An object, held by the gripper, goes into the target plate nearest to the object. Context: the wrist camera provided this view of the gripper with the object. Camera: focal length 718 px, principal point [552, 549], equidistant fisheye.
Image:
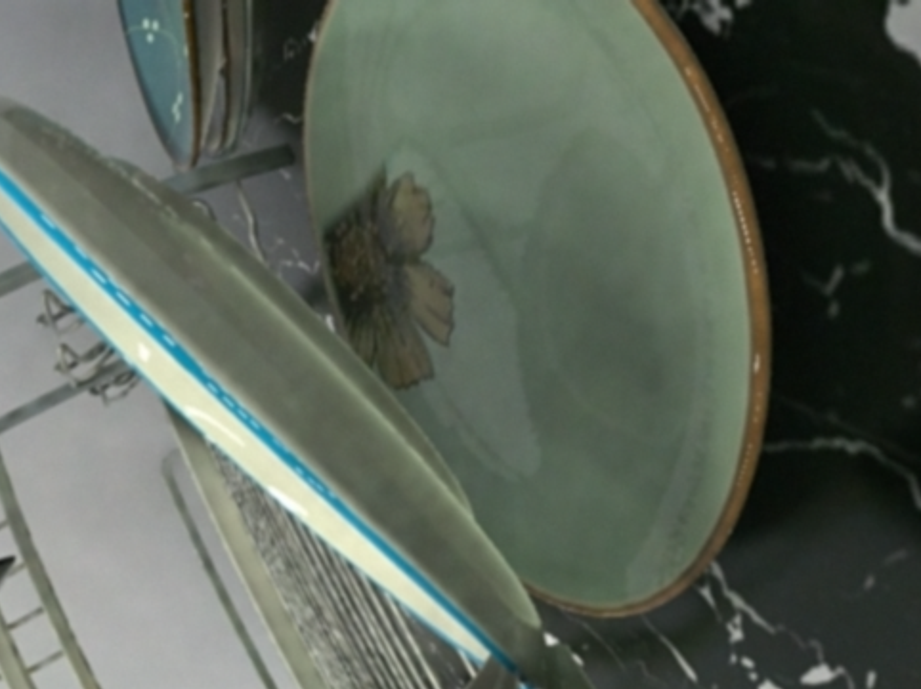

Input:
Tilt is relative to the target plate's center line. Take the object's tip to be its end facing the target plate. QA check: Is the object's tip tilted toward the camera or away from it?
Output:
The tip is tilted 2.6° toward the camera.

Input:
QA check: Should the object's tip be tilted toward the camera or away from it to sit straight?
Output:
The tip should be tilted 2.6° away from the camera.

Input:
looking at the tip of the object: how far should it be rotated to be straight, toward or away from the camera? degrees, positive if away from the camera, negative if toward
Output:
+2.6°

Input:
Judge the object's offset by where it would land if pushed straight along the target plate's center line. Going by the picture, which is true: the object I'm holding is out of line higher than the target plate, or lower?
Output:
lower

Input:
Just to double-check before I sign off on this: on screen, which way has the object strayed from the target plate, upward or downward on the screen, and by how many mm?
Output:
Downward, 3.2 mm

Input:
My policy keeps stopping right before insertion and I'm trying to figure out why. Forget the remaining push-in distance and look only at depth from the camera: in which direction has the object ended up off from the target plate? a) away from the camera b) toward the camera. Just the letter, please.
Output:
a

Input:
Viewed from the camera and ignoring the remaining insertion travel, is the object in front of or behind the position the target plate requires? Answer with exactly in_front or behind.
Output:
behind

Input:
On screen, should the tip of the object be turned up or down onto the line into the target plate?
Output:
down
